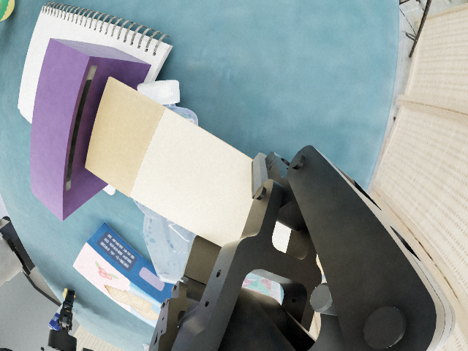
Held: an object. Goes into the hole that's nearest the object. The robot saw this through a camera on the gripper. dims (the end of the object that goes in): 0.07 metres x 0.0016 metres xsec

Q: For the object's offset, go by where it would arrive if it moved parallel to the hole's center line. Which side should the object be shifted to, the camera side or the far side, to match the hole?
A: The camera side, 7.6 mm.

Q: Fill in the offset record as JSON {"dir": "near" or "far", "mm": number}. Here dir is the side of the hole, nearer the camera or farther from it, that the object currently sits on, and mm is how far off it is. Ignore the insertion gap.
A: {"dir": "far", "mm": 7.6}

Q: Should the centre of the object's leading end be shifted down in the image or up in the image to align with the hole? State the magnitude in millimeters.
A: Down, 12.1 mm

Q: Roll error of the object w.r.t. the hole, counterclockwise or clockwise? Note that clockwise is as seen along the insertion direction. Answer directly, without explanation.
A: Counterclockwise

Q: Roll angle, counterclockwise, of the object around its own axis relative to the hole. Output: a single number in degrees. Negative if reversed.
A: 3

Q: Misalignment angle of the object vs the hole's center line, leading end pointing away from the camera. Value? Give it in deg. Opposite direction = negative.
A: -5

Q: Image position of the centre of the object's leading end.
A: (93, 126)

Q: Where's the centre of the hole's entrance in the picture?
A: (74, 136)

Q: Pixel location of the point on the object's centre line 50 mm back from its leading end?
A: (154, 165)

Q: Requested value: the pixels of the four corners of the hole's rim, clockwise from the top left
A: (86, 79), (92, 79), (70, 179), (66, 182)

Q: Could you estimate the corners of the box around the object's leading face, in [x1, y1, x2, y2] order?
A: [83, 76, 110, 167]

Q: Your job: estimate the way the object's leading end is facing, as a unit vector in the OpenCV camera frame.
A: [-0.84, -0.51, -0.20]

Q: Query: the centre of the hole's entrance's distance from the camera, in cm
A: 14.0 cm

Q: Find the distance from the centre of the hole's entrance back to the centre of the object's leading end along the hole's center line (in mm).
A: 3.2 mm

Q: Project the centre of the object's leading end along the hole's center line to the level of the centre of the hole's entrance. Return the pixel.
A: (90, 124)

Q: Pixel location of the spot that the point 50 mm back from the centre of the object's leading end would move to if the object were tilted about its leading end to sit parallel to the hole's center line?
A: (152, 165)
